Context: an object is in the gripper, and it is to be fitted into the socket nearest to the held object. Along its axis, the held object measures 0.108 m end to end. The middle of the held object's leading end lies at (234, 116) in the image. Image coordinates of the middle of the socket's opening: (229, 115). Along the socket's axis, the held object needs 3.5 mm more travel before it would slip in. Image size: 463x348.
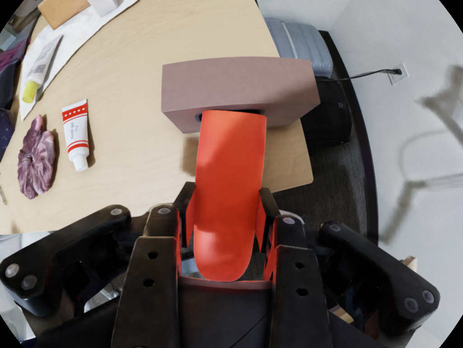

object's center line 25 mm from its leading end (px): (231, 154)
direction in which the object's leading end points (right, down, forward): [0.09, -1.00, 0.05]
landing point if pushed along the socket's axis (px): (233, 111)
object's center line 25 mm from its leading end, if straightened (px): (237, 154)
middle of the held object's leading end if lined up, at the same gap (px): (230, 120)

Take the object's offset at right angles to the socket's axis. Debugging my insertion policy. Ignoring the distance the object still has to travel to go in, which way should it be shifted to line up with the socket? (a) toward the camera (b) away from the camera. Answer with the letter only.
b

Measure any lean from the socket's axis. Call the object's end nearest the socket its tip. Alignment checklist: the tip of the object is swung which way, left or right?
right

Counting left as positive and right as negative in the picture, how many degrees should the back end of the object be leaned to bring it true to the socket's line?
-10°

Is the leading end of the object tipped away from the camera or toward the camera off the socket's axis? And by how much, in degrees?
away, 3°
